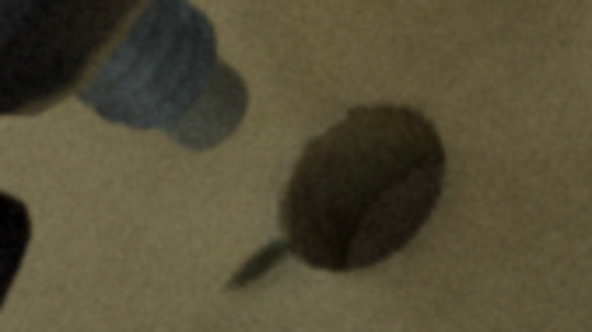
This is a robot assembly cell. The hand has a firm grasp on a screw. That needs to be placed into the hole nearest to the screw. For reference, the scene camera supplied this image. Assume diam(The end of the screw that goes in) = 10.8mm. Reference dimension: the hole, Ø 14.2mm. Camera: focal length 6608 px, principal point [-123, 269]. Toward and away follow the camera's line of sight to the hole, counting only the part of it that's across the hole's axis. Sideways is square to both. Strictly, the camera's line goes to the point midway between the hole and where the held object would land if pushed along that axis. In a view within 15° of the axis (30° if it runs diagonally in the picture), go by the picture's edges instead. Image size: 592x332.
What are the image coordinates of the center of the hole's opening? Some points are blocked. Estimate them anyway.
[361, 187]

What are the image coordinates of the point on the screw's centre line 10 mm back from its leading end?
[136, 52]

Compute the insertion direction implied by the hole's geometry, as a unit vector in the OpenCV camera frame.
[0.55, 0.45, 0.70]

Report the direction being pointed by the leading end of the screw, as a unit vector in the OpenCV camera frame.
[0.61, 0.44, 0.66]

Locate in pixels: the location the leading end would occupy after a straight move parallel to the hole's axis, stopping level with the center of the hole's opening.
[297, 189]

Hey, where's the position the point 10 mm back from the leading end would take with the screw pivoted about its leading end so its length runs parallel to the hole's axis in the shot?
[143, 51]

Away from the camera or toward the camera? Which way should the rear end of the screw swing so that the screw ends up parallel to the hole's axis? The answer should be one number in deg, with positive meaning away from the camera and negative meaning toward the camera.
-3

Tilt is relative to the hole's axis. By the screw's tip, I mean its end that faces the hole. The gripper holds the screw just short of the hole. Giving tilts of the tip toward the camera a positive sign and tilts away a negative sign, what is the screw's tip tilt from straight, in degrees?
+3°

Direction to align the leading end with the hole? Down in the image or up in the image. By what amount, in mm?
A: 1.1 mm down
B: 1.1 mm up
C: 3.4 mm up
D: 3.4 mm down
C

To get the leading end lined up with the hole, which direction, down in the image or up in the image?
Up

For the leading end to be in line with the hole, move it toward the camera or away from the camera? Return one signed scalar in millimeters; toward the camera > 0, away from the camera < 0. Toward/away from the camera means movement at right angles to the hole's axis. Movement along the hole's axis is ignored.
4.8

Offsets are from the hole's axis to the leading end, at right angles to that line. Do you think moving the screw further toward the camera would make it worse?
No
